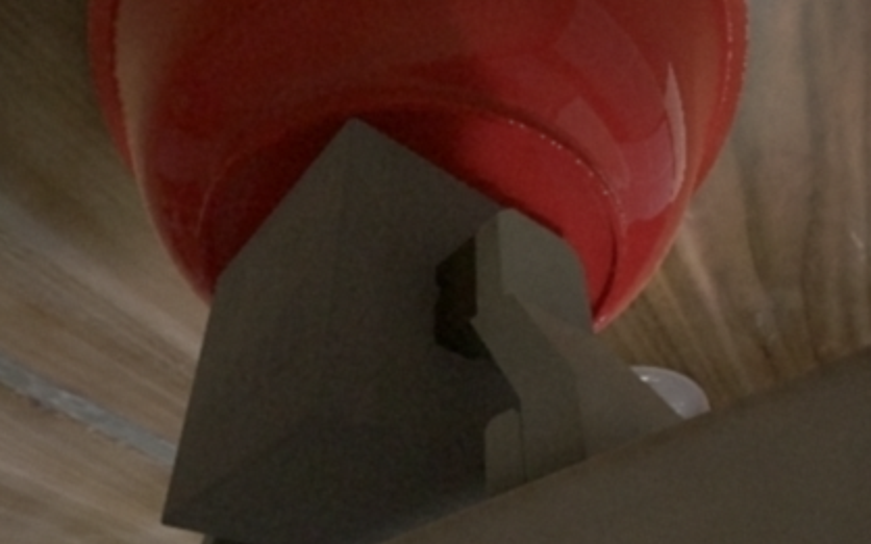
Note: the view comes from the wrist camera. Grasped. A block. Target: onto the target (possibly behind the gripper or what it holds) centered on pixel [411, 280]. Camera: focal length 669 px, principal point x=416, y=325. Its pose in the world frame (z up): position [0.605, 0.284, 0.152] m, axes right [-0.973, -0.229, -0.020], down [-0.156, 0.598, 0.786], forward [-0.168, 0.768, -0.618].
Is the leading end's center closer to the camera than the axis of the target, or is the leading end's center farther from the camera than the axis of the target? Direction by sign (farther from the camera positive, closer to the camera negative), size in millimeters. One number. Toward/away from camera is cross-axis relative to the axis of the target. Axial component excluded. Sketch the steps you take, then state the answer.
Leading end at x=391, y=264, target at x=411, y=280
Gap along the axis ≈ 2.5 mm
Pushed straight on, it lands at x=391, y=255
Its miss has a component of 24.5 px closer to the camera
Scale that way ≈ 3.2 px/mm
Offset = 24.5 / 3.2 = 7.7 mm
Answer: -7.7
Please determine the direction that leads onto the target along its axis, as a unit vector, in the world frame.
[0.00, 0.00, -1.00]
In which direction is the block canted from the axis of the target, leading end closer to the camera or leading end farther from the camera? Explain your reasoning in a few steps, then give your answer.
If it were straight, the block would be seen about 47° from end-on
It's seen about 50° from end-on
Its back end leans 50 - 47 = 3° farther from the camera, so its leading end points closer to the camera
Answer: Closer
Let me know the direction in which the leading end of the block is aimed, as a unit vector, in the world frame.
[0.02, -0.06, -1.00]
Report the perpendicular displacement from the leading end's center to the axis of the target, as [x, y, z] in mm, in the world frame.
[-5.8, 6.7, 0.0]
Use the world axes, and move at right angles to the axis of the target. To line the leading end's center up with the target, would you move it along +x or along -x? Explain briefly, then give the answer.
Move right ≈ 4.5 mm, along [-0.98, -0.18, 0.00]
Move farther from the camera ≈ 7.7 mm, along [-0.18, 0.98, 0.00]
x: 4.5 × -0.98 + 7.7 × -0.18 = -5.8 mm
Answer: -x
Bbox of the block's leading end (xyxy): [216, 113, 577, 359]
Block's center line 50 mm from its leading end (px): x=380, y=498
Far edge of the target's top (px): x=405, y=370
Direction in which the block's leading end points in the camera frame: [0.01, -0.82, 0.57]
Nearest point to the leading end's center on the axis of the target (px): x=411, y=289
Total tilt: 3°
